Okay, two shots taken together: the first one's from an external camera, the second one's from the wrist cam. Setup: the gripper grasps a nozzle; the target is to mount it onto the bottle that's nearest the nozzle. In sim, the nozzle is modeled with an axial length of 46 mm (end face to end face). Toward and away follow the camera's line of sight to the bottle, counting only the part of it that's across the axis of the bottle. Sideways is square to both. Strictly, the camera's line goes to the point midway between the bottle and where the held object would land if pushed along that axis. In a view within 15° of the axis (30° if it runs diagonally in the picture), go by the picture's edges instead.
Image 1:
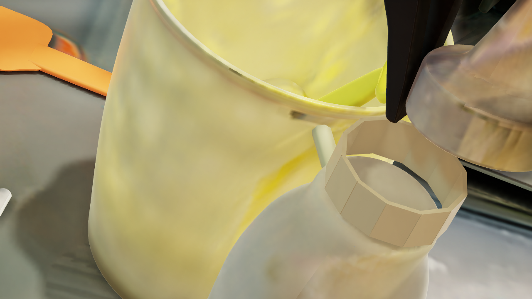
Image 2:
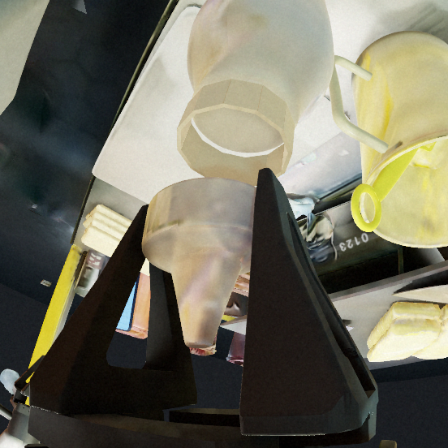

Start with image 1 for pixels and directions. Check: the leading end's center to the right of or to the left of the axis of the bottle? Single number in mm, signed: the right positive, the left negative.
13.6
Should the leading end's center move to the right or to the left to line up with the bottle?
Left
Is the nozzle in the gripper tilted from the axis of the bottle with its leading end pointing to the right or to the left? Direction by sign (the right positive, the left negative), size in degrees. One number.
8
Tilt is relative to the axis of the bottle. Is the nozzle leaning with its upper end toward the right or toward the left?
Its upper end is leaning toward the left.
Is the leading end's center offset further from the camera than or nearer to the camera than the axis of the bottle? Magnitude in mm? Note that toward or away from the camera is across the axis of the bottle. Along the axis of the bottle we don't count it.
11.2 mm further
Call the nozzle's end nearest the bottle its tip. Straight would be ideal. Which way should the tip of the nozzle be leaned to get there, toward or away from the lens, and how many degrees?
Away from the lens, 6°
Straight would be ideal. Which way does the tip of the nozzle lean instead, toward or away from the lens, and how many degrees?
Toward the lens, 6°
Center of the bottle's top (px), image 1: [404, 163]
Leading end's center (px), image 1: [479, 130]
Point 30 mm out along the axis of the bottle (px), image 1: [447, 86]
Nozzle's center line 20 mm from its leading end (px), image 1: [502, 70]
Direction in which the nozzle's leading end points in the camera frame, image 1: [-0.23, 0.81, 0.53]
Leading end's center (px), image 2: [211, 212]
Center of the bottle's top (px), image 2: [232, 150]
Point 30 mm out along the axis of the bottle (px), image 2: [213, 227]
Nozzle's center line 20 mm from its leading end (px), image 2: [208, 265]
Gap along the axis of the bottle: 14.6 mm
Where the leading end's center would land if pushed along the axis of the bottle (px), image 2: [219, 180]
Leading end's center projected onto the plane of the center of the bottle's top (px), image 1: [458, 166]
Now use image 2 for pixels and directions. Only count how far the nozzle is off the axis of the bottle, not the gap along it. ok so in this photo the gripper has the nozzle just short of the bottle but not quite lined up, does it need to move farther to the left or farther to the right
farther to the right
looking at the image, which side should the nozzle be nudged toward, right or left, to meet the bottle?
right
